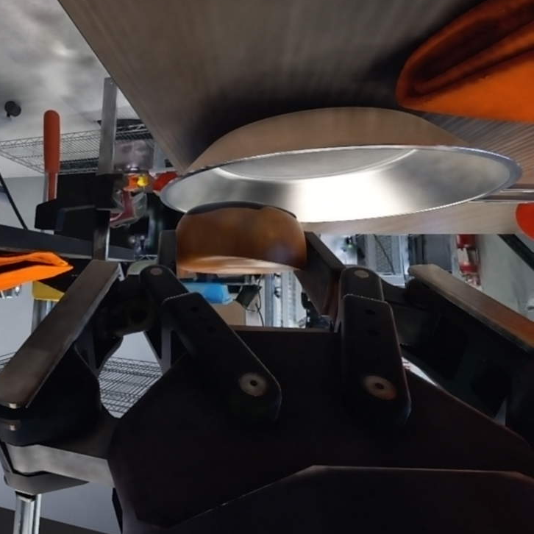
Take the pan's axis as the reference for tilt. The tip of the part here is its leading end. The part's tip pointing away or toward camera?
away
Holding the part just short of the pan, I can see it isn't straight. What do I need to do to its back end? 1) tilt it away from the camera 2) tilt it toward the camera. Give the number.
1
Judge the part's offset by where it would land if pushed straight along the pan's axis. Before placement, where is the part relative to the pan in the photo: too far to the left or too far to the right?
It's too far to the left.
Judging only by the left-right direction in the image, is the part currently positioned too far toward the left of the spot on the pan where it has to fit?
Yes
